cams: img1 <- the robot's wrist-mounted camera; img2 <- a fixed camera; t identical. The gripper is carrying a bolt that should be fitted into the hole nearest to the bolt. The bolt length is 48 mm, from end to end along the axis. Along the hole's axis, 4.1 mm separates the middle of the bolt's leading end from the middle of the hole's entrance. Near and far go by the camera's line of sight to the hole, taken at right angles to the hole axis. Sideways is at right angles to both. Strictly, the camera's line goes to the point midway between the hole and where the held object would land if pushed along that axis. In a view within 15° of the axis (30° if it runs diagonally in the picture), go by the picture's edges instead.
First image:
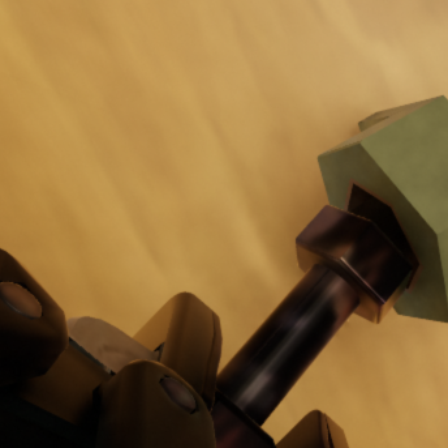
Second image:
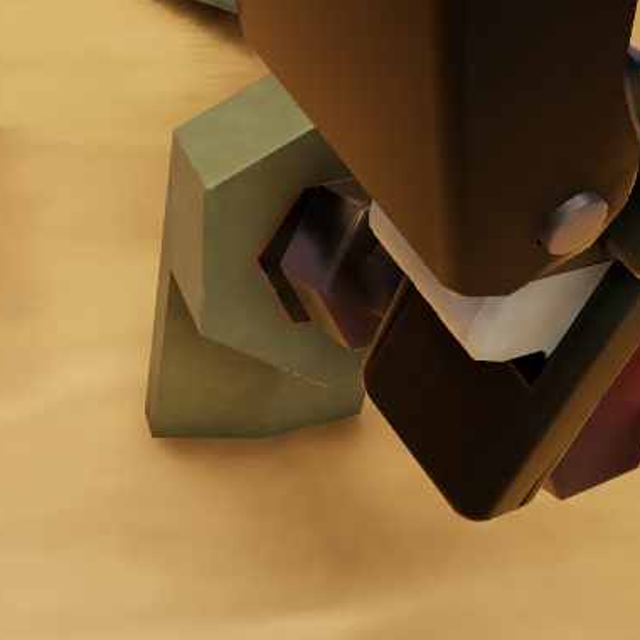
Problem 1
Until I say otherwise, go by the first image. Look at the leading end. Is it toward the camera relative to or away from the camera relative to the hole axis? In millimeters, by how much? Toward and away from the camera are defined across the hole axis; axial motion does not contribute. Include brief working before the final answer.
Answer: The first image: leading end at (370, 243), hole at (380, 237)
The second image: leading end at (347, 244), hole at (340, 254)
Let g be the gap along the axis, d the offset away from the first image's camera, and s the offset downward in the first image
s ≈ 0.0 mm
In the first image it looks 2.3 mm out along the axis: 0.92 g + 0.39 d = 2.3
In the second image it looks -0.6 mm out along the axis: 0.56 g + 0.76 d + 0.33 s = -0.6
Solving: g = 4.1 mm, d = -3.8 mm
So: toward, 3.8 mm
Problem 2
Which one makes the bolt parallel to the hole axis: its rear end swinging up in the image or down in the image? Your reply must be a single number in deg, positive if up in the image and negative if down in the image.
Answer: 17
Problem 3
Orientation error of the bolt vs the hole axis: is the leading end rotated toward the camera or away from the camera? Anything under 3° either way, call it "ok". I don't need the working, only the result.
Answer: ok
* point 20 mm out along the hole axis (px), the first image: (295, 290)
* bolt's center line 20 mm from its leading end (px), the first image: (302, 324)
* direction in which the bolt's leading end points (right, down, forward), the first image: [0.60, -0.70, 0.40]
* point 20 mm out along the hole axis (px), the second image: (392, 328)
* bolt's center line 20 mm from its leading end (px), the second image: (443, 303)
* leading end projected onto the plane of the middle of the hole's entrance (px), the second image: (337, 230)
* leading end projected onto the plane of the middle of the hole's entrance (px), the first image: (387, 233)
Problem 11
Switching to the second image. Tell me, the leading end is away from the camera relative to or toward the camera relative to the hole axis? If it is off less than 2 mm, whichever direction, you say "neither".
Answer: toward
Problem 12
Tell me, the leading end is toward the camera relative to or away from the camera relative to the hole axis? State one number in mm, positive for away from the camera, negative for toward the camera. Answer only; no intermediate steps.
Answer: -3.4
